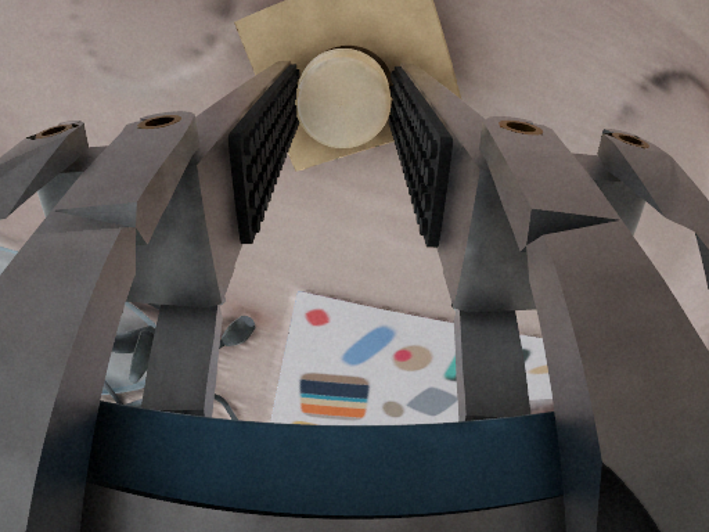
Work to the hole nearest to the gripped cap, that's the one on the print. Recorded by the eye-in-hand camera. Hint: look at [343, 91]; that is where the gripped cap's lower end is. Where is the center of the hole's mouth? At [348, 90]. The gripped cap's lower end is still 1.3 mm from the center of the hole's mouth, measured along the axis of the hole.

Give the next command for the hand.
Swing the gripped cap's rear end 3.5° left, pivoting on its leading end. Shift the gripped cap 0.0016 m right. Then slide it straight in.

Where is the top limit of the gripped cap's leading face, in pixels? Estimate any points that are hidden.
[342, 47]

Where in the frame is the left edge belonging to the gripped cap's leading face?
[298, 93]

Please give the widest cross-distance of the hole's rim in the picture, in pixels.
92 px

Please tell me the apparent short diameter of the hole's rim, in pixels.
88 px

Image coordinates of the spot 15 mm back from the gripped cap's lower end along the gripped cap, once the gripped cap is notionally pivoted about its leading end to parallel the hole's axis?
[339, 101]
